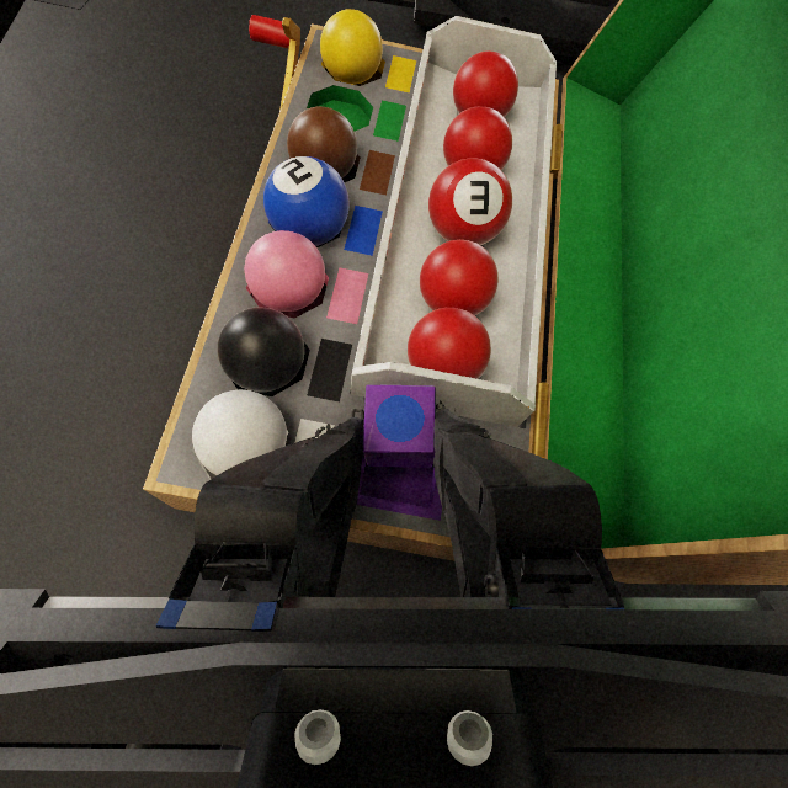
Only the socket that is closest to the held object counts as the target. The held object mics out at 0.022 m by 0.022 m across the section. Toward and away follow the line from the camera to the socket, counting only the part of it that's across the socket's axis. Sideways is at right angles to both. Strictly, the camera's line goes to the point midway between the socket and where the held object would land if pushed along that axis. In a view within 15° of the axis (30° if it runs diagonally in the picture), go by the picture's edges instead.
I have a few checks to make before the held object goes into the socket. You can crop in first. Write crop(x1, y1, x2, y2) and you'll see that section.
crop(300, 320, 510, 530)
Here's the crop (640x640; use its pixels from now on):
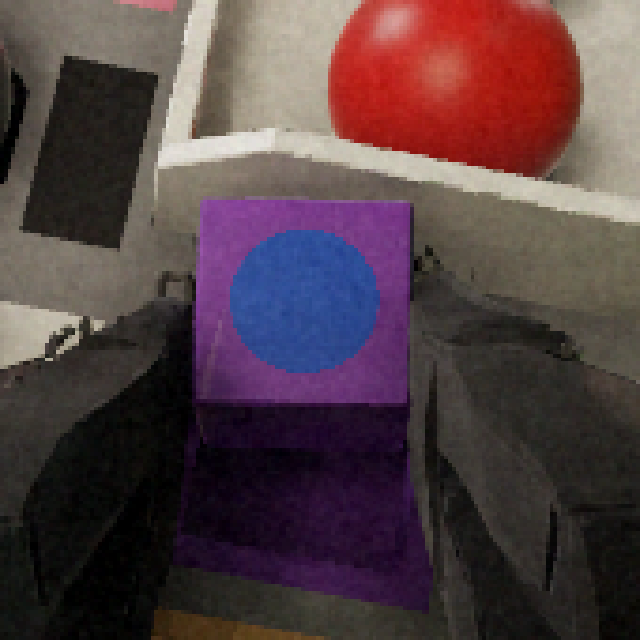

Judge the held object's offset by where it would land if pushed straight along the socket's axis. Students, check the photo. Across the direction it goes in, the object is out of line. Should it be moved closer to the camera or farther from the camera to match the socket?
Closer

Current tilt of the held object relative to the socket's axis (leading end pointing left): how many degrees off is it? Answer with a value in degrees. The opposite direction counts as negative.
-6

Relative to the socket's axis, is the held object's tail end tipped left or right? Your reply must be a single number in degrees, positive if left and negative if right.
+6

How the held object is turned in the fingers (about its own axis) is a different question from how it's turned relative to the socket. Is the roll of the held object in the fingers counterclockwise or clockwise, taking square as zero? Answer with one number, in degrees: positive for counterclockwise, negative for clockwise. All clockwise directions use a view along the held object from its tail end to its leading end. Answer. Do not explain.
-2

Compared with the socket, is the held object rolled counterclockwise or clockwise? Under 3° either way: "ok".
counterclockwise

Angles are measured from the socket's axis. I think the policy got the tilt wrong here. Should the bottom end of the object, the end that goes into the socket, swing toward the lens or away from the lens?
toward

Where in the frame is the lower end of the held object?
(305, 354)

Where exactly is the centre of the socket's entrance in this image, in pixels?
(308, 447)

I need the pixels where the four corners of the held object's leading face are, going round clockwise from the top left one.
(213, 260), (403, 264), (402, 453), (204, 448)

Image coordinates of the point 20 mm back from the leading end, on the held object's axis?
(304, 305)

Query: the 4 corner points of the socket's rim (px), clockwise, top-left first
(221, 322), (433, 367), (400, 578), (177, 531)

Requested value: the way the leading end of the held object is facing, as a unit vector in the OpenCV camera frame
[0.02, 0.33, 0.94]

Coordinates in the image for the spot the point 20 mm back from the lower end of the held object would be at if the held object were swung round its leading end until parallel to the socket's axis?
(330, 295)

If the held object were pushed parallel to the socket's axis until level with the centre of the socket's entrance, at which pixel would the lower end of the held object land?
(300, 367)

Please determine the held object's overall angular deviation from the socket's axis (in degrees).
8°
